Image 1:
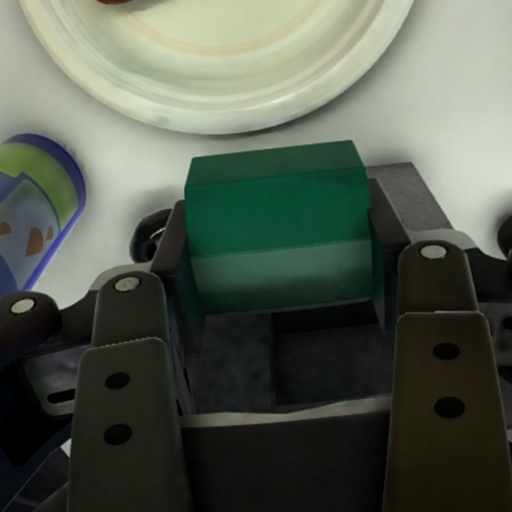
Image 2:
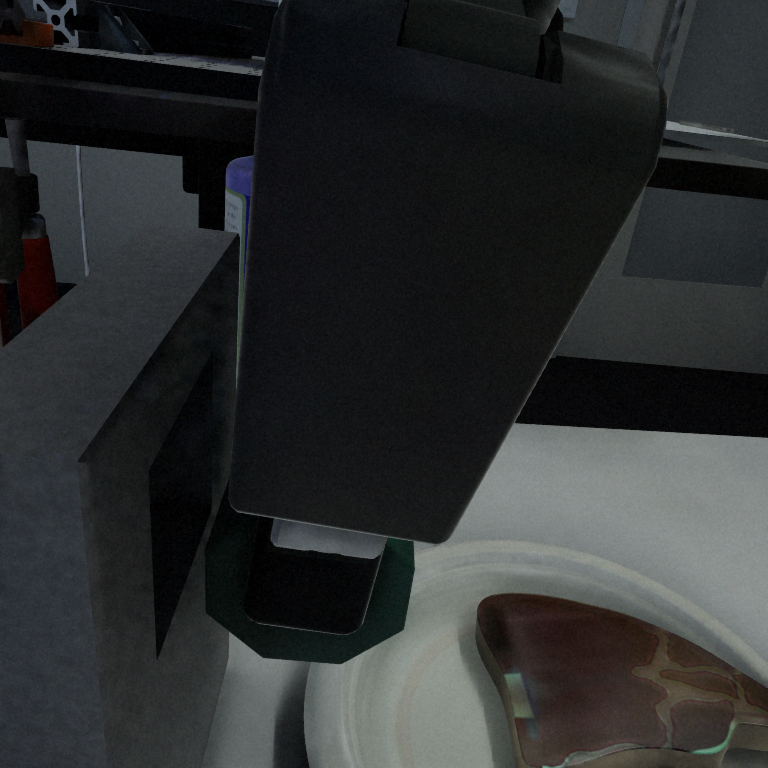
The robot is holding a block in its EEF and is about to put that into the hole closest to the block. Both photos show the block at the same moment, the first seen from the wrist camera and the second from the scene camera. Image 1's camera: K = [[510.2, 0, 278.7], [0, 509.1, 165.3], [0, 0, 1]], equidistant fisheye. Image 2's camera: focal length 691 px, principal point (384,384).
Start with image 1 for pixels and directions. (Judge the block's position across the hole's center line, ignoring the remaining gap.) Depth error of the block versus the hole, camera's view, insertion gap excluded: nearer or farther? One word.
farther

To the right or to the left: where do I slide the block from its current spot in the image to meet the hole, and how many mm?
To the right, 15.1 mm

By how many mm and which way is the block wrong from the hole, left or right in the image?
15.1 mm left

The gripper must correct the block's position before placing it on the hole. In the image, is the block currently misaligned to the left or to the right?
To the left
